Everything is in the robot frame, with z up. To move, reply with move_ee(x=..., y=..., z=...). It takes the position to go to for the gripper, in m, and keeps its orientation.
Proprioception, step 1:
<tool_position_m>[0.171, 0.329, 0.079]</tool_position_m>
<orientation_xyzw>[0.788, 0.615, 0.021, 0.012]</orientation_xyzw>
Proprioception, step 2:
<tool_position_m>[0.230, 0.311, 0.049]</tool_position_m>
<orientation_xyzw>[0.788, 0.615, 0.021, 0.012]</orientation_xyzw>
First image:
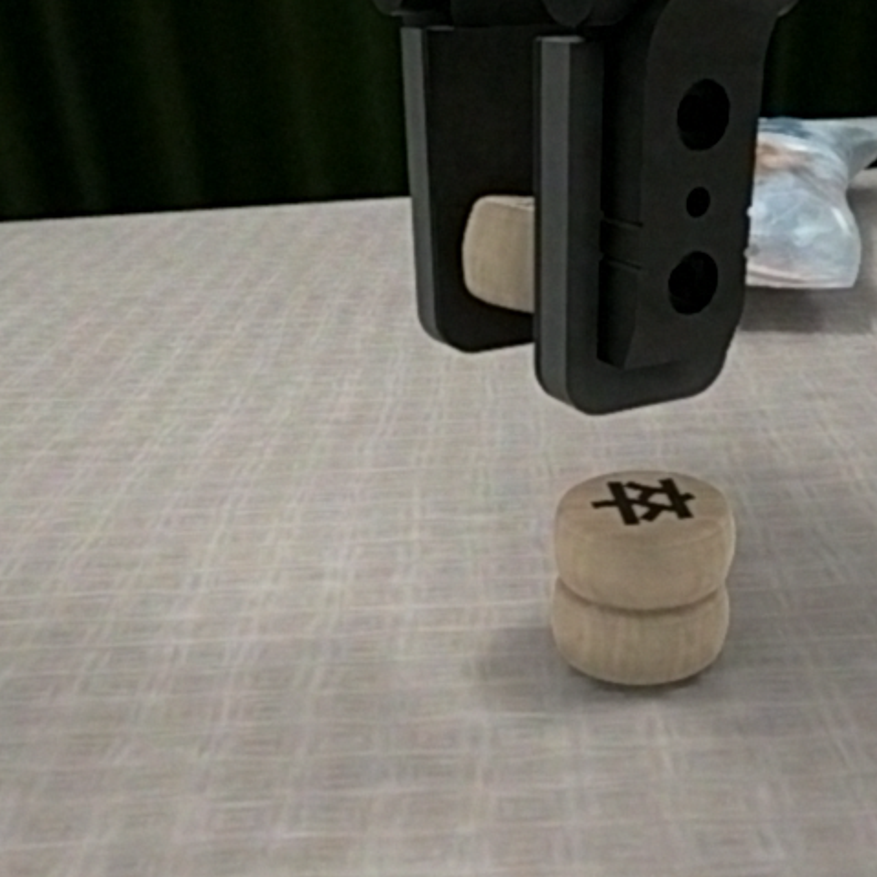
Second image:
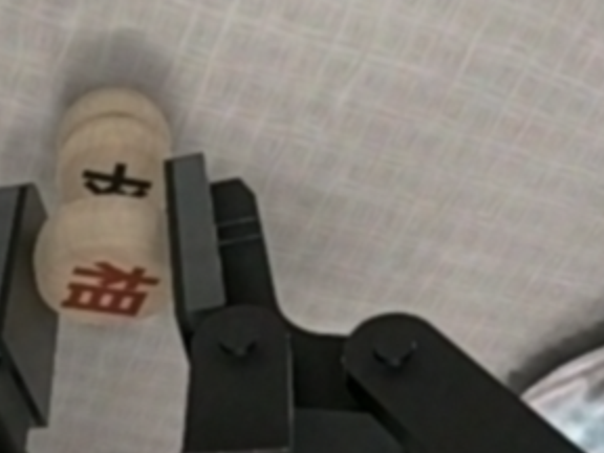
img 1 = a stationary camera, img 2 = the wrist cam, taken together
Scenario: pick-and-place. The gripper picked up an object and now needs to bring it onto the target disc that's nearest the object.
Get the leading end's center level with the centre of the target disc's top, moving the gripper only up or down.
move_ee(x=0.230, y=0.311, z=0.021)
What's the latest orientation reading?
[0.788, 0.615, 0.021, 0.012]
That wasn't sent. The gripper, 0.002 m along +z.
move_ee(x=0.230, y=0.311, z=0.051)
